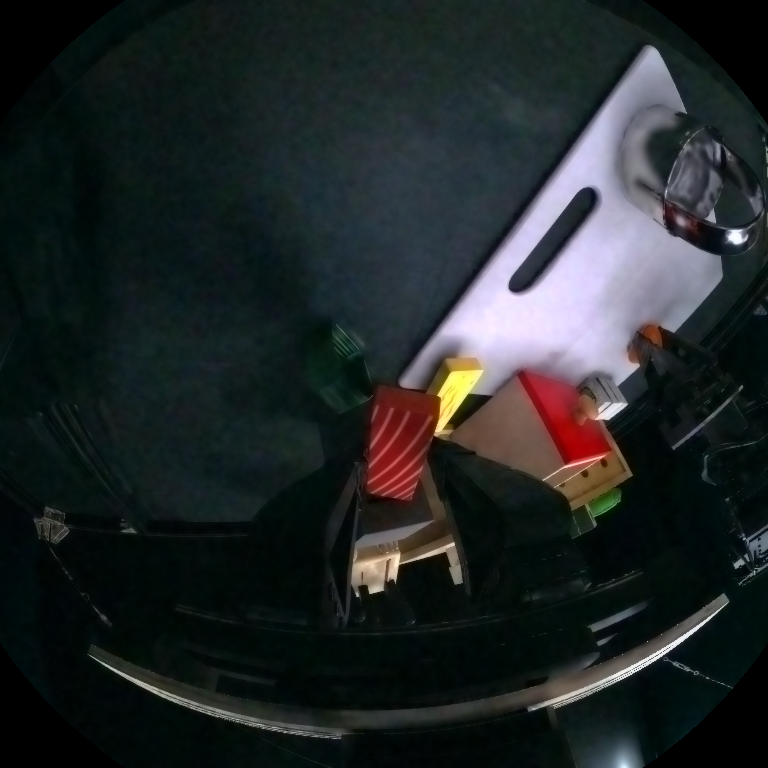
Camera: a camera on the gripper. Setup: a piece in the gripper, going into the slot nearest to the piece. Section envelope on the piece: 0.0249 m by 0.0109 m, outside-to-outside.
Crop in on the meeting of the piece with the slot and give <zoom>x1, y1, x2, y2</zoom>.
<zoom>360, 330, 550, 520</zoom>
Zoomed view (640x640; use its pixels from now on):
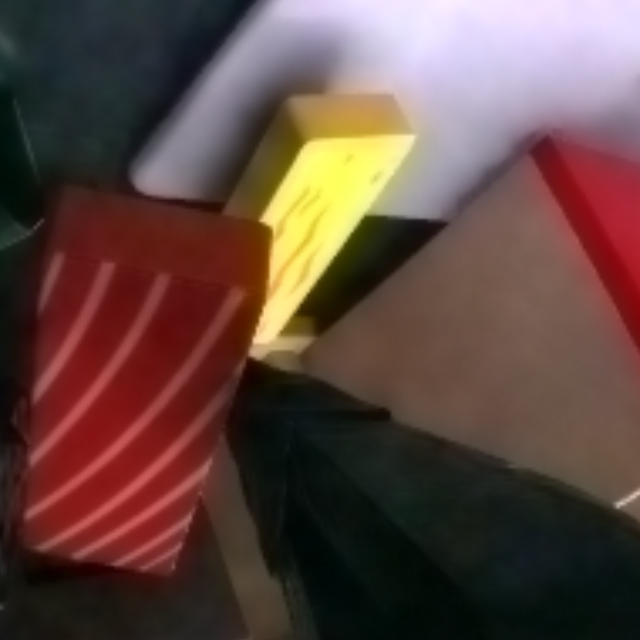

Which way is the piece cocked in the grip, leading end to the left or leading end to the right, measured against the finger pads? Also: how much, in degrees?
Left, 5°

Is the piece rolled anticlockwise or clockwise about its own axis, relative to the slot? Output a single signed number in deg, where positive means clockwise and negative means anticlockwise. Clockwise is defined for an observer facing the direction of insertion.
27

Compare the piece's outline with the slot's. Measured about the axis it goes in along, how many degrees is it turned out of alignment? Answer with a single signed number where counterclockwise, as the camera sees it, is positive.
-27 degrees

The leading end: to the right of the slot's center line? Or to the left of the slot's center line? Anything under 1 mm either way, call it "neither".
neither

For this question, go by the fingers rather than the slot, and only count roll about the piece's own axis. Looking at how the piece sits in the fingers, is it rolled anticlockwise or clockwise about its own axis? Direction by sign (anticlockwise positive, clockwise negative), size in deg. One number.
-13

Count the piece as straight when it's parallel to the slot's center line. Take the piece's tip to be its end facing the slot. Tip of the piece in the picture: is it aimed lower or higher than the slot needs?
lower

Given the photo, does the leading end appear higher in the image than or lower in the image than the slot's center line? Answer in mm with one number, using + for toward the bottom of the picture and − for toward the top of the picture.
-0.1

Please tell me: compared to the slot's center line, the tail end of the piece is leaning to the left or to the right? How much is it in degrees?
Left, 14°
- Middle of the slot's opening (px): x=90, y=543
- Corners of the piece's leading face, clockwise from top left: x=33, y=492, x=179, y=520, x=170, y=578, x=19, y=549
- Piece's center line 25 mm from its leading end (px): x=116, y=462
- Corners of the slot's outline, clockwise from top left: x=10, y=521, x=148, y=502, x=168, y=563, x=27, y=587
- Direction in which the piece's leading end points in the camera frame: [-0.07, 0.69, 0.72]
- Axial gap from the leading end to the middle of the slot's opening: 3.8 mm
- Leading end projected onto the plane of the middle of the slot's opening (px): x=93, y=543
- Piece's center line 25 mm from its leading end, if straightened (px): x=157, y=473
